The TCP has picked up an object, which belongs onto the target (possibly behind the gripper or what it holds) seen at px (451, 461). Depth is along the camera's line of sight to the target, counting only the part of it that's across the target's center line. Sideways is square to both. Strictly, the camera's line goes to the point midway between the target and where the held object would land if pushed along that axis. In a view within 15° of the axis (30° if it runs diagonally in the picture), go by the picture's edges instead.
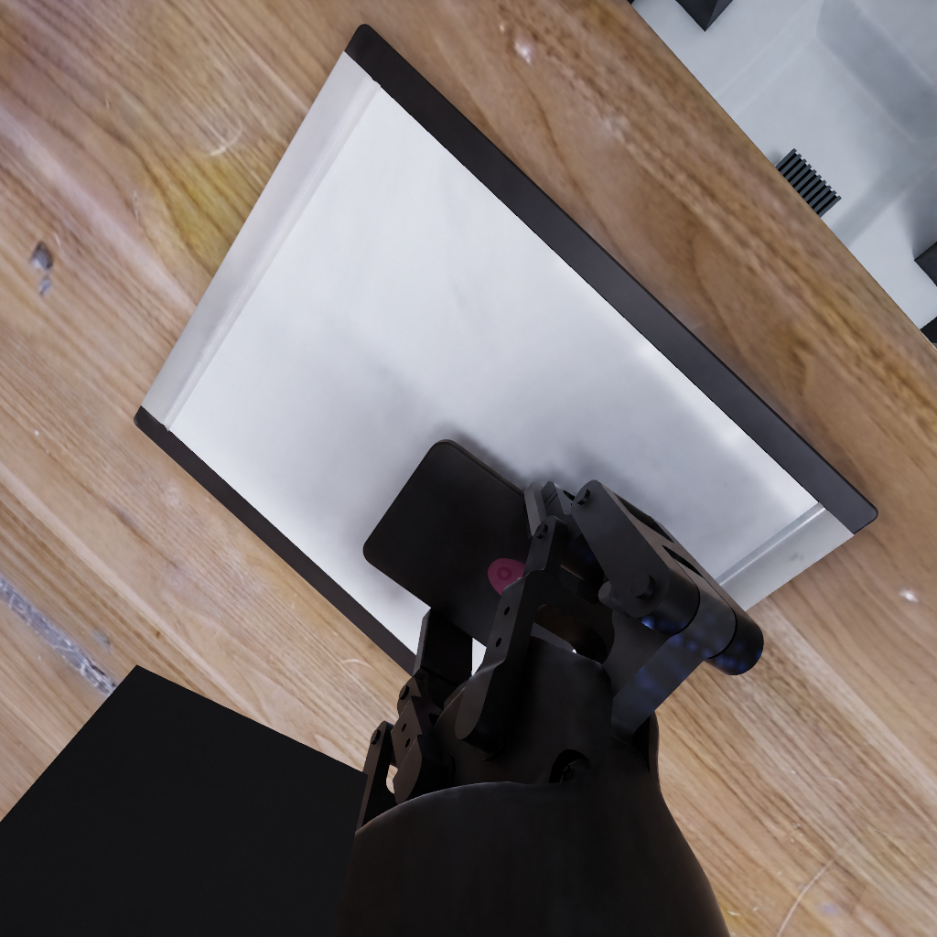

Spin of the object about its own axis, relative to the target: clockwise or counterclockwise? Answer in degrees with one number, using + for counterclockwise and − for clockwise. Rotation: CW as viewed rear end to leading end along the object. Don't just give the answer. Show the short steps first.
Across its leading end, its midline runs from [400, 493] to [586, 628]
Matched to the target, that would run from [407, 483] to [577, 636]
So it's rolled about 7° counterclockwise
Answer: 7
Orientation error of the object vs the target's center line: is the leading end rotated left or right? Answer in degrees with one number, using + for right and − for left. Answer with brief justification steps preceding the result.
Leading end at [493, 561]
10 mm back along its center line: [490, 572]
If it were straight, that would be at [489, 572]
The difference has a component of 1.0 px right
At about 2.51 px/mm, that's 1.0 / 2.51 = 0.4 mm
Its rear end leans asin(0.4 / 10) = 2° that way, so its leading end points left
Answer: -2
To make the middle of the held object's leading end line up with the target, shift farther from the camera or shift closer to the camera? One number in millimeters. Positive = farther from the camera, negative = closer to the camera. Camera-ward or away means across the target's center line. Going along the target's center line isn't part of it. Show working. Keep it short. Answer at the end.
Leading end at [493, 561], target at [451, 461]
Gap along the axis ≈ 27.6 mm
Pushed straight on, it lands at [503, 535]
Its miss has a component of 35.4 px farther from the camera
Scale that way ≈ 1.98 px/mm
Offset = 35.4 / 1.98 = 17.9 mm
Answer: -17.9
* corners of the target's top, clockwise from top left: [361, 15], [886, 515], [515, 772], [129, 421]
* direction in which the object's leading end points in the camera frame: [0.18, -0.28, 0.94]
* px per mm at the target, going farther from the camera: 2.0
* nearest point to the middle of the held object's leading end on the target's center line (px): [435, 478]
